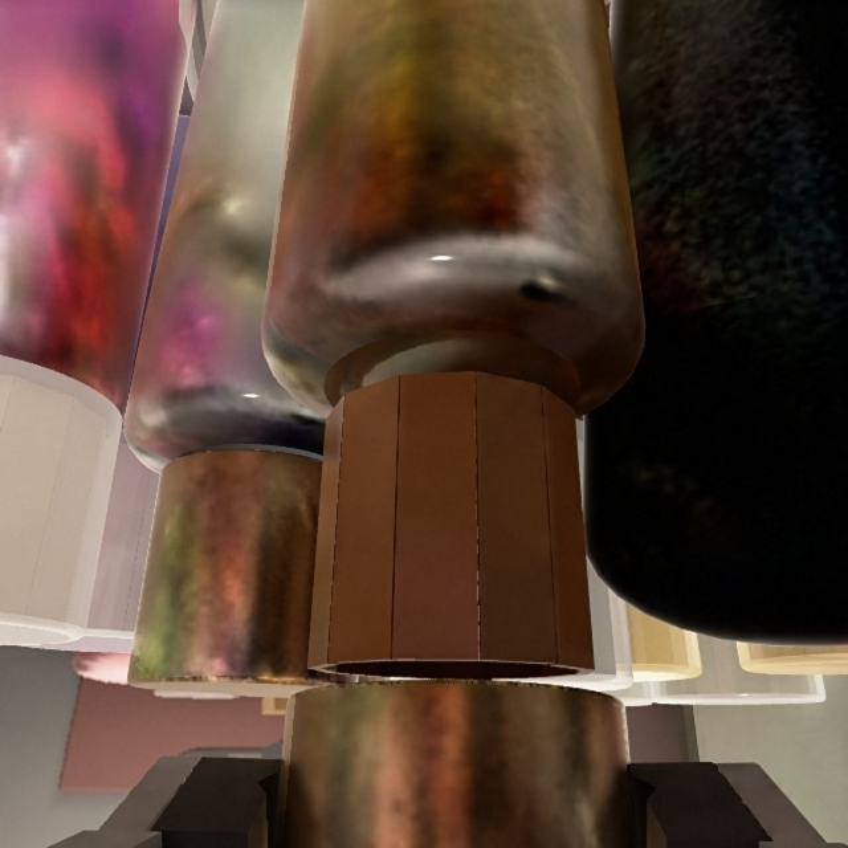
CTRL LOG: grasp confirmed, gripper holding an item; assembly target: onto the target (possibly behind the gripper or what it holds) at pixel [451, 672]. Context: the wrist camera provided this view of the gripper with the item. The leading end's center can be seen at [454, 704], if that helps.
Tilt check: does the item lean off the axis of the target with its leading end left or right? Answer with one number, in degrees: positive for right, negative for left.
0
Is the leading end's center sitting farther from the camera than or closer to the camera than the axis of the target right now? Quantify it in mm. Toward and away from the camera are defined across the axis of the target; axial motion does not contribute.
Unclear from this view: somewhere between 7.0 mm closer and 3.0 mm farther. I'd look again from closer, or from another side.
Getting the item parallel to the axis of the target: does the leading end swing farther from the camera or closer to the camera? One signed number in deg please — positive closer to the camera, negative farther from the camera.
5
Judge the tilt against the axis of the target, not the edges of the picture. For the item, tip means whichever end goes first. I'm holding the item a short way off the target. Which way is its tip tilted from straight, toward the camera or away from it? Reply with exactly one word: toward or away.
away
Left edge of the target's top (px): [310, 672]
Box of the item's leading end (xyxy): [287, 678, 623, 721]
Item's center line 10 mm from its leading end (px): [454, 797]
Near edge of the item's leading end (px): [454, 678]
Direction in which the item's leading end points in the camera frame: [0.02, -0.88, 0.48]
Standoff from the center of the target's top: 3.5 mm
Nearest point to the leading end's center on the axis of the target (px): [451, 703]
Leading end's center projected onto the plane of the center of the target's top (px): [454, 673]
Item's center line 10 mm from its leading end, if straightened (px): [455, 797]
